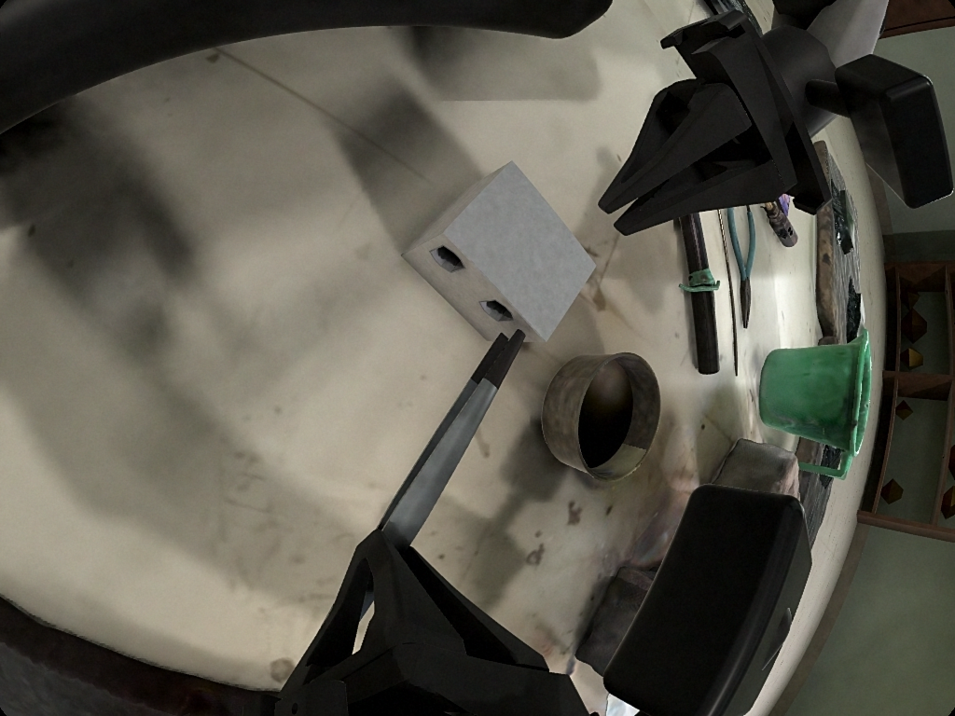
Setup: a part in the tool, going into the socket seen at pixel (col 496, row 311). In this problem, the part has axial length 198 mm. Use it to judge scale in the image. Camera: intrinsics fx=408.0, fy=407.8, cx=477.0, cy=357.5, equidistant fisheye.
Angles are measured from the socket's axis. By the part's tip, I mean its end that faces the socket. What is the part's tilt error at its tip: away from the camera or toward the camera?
The tip is off by 6° away from the camera.
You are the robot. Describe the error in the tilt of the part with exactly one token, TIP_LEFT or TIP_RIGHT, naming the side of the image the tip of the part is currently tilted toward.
TIP_LEFT
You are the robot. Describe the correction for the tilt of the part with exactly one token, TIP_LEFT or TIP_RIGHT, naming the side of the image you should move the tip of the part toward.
TIP_RIGHT
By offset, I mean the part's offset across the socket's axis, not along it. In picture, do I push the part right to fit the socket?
No
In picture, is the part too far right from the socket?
Yes
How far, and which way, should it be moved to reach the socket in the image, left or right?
12.9 mm left
